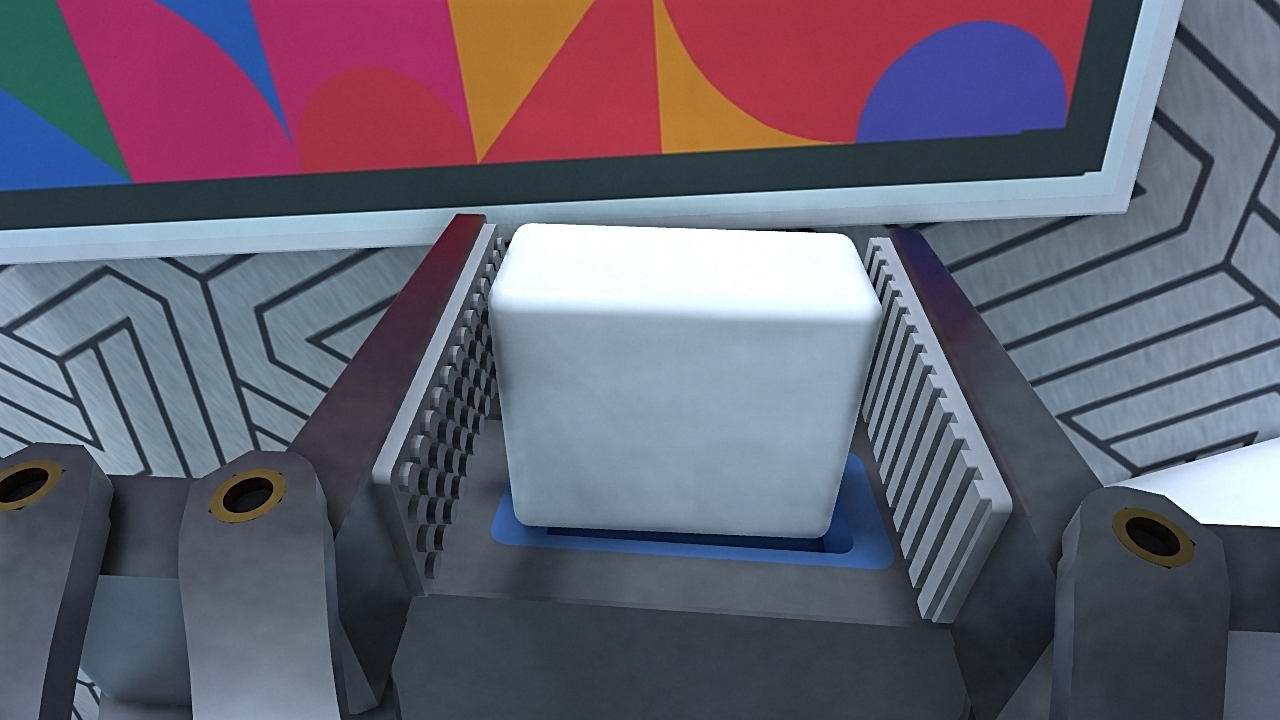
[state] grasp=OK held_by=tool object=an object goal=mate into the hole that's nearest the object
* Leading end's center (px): (670, 487)
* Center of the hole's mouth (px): (690, 492)
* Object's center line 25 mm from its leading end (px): (676, 387)
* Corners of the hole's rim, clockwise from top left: (552, 441), (830, 457), (857, 555), (525, 533)
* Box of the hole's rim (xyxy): [525, 441, 857, 555]
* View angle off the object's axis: 44°
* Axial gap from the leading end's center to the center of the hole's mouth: 2.8 mm
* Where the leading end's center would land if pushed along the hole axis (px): (670, 498)
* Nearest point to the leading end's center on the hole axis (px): (691, 481)
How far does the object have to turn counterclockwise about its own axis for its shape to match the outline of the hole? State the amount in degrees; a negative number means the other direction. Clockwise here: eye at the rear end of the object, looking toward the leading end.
-1
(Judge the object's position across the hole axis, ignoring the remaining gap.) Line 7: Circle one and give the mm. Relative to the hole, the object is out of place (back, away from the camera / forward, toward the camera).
Forward, toward the camera, 2.4 mm
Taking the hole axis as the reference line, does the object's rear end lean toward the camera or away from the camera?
Toward
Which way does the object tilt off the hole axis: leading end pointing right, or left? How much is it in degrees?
0°
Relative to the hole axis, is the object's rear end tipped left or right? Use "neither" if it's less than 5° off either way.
neither
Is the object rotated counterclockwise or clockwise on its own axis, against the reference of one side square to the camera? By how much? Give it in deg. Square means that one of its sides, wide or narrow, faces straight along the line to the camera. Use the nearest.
2° counterclockwise
